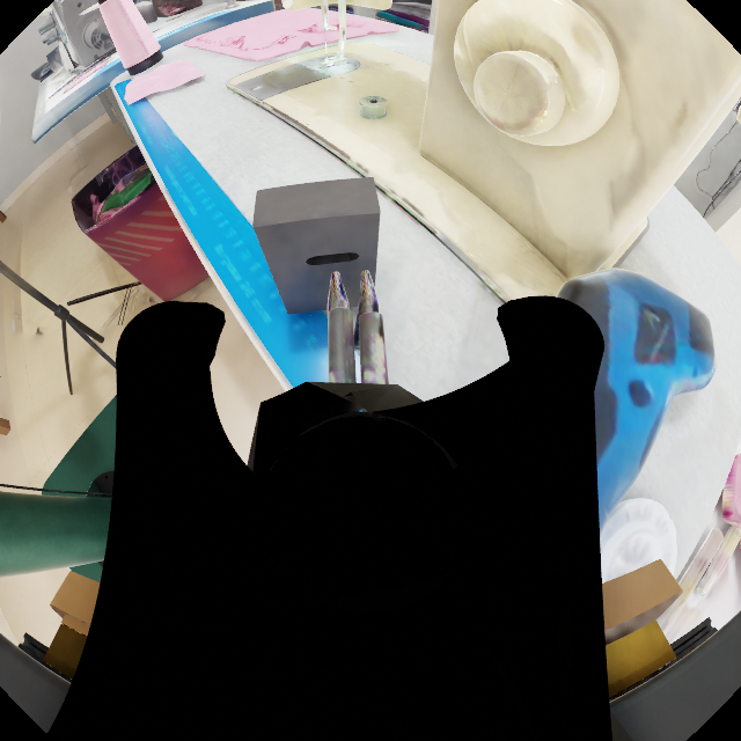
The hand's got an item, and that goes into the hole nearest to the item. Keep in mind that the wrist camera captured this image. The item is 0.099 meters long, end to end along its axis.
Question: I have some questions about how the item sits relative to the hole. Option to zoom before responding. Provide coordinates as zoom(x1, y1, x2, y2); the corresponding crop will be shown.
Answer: zoom(230, 200, 410, 380)
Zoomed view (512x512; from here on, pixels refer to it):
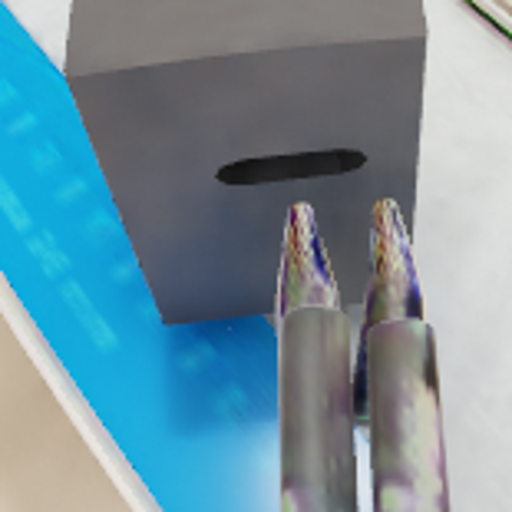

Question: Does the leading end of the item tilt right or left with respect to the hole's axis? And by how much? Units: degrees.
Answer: right, 4°

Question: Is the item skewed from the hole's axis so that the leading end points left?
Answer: no
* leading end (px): [342, 202]
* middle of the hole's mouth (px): [291, 167]
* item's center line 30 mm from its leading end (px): [352, 437]
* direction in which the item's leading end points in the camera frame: [-0.06, -0.94, 0.33]
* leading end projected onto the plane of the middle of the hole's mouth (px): [338, 162]
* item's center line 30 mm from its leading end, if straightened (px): [371, 438]
